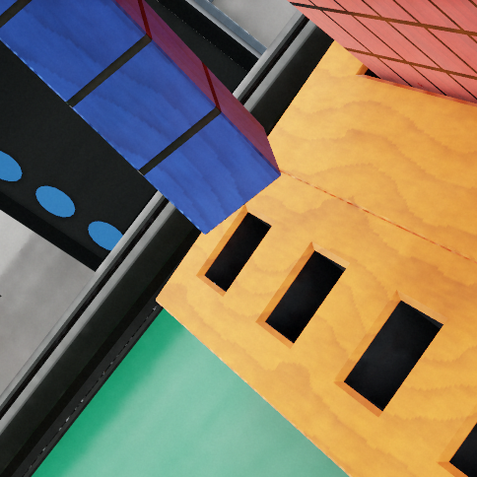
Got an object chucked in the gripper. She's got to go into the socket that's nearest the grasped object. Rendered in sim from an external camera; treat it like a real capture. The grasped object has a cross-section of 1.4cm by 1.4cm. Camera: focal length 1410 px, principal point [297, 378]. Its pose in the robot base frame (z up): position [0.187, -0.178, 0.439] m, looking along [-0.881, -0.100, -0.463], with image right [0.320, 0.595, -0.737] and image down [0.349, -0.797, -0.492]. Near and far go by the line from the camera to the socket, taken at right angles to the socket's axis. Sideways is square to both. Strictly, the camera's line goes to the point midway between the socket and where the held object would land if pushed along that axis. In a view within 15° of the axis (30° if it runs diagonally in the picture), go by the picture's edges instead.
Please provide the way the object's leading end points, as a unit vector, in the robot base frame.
[-0.14, -0.14, -0.98]
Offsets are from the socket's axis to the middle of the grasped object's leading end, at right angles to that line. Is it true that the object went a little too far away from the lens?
Yes
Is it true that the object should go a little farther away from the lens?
No
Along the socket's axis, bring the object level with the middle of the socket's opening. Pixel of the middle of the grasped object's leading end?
[396, 299]
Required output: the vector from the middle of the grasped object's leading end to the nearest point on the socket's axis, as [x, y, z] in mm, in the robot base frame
[7.6, -6.9, 0.0]
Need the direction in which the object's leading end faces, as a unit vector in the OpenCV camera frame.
[0.60, 0.54, 0.59]
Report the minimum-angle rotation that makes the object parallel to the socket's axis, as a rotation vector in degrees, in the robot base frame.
[8, -8, 0]
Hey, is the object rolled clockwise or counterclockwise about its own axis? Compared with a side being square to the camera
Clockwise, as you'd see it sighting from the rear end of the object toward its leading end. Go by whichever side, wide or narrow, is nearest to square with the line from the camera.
clockwise
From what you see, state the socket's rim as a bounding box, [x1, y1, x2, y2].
[335, 293, 444, 413]
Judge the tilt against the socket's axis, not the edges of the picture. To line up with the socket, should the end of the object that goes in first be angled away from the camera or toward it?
toward
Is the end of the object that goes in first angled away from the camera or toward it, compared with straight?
away
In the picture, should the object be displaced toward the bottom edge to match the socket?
Yes
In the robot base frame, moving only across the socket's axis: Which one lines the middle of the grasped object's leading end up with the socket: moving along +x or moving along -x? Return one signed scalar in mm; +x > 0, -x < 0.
+7.6
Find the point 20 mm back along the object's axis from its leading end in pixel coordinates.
[143, 88]
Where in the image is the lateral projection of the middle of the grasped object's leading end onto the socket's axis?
[221, 233]
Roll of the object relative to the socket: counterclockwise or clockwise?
clockwise
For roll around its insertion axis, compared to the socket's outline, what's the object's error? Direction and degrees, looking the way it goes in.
Clockwise 21°
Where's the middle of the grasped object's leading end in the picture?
[235, 181]
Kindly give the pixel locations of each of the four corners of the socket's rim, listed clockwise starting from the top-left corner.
[396, 293], [444, 320], [379, 413], [335, 379]
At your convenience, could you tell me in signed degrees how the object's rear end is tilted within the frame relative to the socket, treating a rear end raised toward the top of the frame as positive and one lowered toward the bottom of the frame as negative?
+8°
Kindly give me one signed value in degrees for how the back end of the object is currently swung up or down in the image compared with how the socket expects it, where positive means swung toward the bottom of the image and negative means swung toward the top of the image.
-8°
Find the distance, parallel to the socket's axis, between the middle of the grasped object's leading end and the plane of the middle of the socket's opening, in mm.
32.8 mm
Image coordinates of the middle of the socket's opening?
[388, 351]
